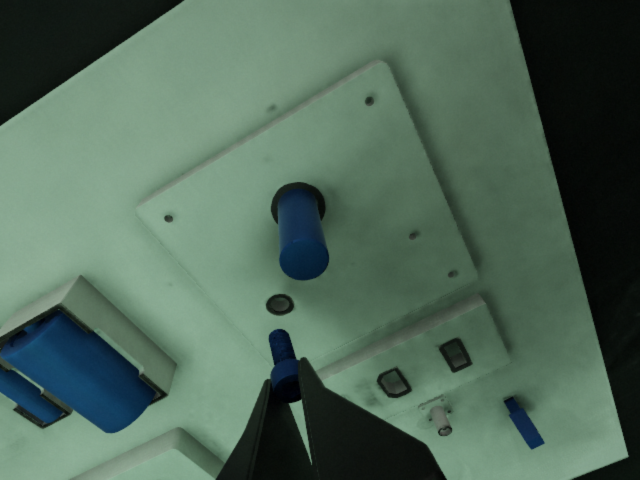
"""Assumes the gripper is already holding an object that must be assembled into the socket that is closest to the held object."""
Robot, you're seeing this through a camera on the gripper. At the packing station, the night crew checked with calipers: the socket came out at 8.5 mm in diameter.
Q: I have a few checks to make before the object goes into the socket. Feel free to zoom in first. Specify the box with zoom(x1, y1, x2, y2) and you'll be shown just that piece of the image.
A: zoom(190, 210, 390, 410)
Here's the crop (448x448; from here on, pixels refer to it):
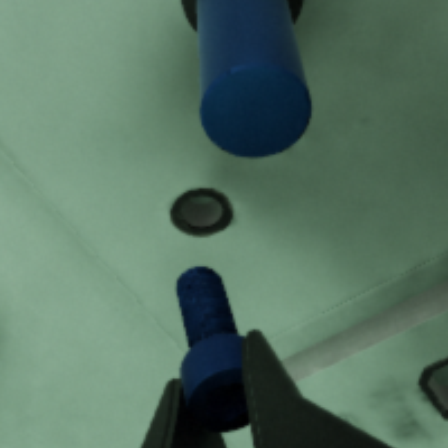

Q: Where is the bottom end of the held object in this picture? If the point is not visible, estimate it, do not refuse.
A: (199, 284)

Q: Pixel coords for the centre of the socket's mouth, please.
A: (201, 212)

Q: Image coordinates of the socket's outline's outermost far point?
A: (202, 229)

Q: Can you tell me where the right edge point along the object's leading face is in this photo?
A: (222, 281)

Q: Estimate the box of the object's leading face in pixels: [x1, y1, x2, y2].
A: [175, 265, 222, 303]

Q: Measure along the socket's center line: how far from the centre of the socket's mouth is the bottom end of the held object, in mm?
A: 29.2 mm

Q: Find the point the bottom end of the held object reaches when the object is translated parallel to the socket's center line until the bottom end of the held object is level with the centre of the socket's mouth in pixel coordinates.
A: (196, 185)

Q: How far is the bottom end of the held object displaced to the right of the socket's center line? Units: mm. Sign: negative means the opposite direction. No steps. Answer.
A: -0.9

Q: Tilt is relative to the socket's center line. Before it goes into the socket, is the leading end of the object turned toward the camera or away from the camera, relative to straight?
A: away

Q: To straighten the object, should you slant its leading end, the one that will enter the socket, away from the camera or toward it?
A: toward

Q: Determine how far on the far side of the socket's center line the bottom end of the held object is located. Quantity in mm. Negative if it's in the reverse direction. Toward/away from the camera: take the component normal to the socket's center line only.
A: -7.0
